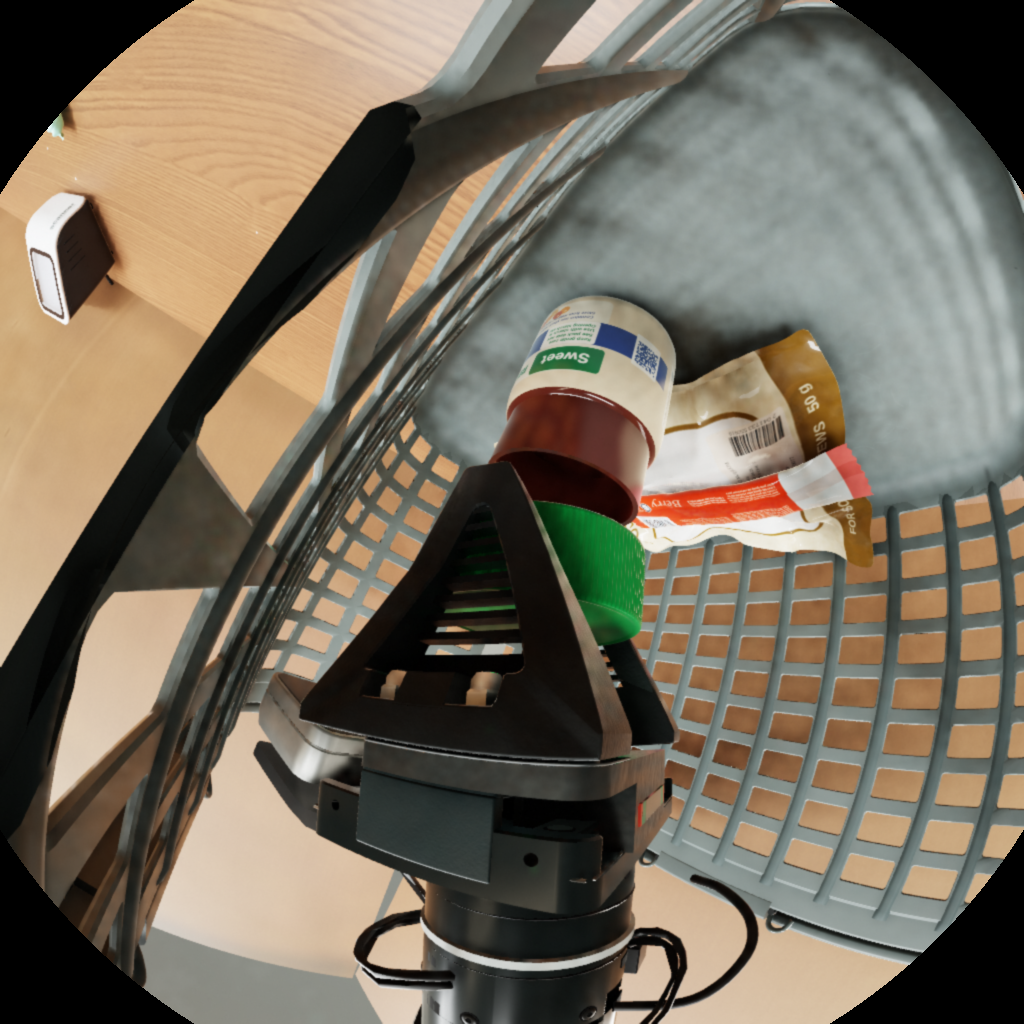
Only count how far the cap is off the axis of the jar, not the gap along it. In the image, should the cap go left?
Yes
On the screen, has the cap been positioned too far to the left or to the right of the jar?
It has been positioned too far to the right.
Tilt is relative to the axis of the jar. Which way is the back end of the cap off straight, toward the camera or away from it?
Toward the camera, by 8°.
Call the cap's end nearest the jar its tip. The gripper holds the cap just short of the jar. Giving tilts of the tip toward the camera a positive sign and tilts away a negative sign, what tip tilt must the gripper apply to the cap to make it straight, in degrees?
+8°
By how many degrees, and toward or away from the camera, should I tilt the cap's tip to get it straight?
8 degrees, toward the camera.
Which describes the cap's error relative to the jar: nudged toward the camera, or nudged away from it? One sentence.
It's nudged toward the camera.
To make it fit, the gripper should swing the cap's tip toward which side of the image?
Right
